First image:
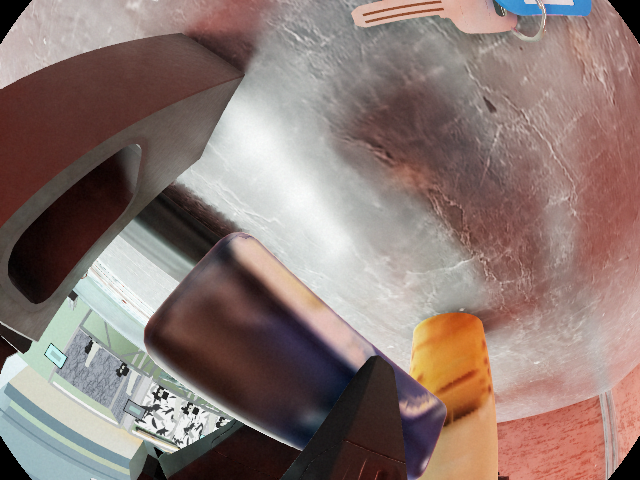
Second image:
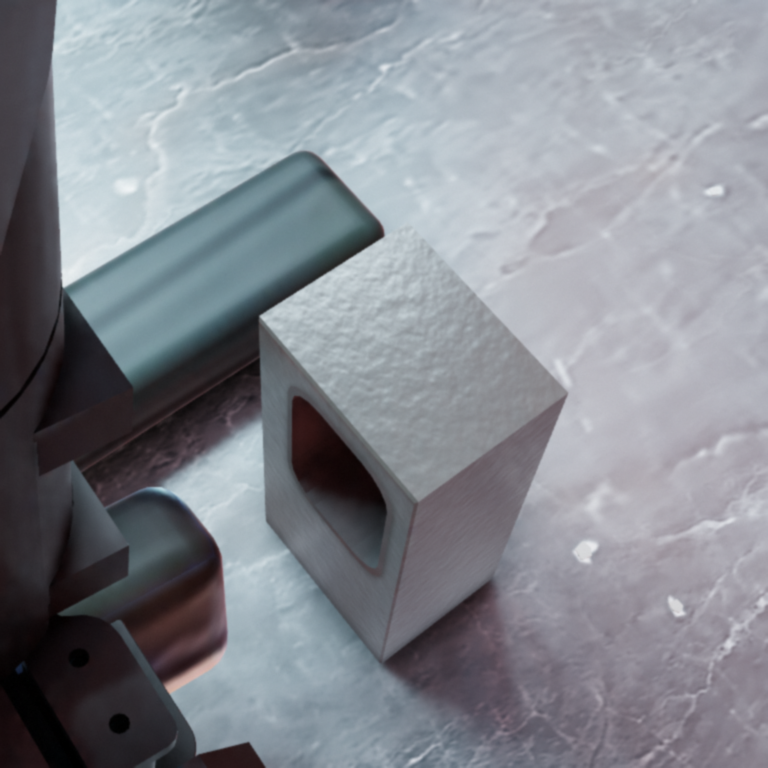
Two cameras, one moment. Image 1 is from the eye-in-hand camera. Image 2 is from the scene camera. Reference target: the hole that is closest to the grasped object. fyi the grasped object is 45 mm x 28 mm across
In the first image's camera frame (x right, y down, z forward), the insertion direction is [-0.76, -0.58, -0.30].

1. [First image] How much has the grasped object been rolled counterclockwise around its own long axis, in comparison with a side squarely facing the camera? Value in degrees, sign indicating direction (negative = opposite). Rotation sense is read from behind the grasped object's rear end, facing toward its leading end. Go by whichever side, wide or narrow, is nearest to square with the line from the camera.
-10
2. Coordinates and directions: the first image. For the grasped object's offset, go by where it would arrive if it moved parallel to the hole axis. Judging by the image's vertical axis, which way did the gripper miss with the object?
Up
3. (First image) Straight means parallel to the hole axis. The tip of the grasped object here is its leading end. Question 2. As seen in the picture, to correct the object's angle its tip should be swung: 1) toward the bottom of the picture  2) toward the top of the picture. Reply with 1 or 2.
1
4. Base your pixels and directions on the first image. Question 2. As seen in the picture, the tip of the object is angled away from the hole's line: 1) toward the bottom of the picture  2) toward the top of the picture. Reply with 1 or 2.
2
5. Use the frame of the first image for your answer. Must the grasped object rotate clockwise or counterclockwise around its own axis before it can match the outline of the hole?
Clockwise
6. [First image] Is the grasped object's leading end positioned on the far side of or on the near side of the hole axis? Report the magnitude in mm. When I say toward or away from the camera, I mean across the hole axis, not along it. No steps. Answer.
7.5 mm to the far side
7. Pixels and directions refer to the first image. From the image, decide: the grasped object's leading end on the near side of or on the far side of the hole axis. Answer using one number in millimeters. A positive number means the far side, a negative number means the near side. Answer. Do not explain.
7.5
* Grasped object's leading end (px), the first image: x=183, y=280
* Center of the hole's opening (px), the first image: x=81, y=223
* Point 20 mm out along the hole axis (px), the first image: x=133, y=269
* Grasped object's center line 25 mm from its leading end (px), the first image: x=247, y=336
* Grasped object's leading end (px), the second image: x=205, y=565
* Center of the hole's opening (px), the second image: x=336, y=485
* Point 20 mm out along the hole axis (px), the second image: x=262, y=537
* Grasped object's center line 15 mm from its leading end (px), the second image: x=145, y=598
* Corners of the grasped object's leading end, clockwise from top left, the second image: x=174, y=481, x=227, y=546, x=233, y=644, x=185, y=581
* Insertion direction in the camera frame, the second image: [0.78, -0.53, 0.34]
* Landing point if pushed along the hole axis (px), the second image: x=321, y=483
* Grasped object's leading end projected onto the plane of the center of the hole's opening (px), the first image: x=101, y=214
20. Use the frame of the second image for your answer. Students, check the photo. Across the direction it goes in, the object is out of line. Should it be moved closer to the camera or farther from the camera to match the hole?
Closer
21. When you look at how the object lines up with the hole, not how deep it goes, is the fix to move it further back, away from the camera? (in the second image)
No
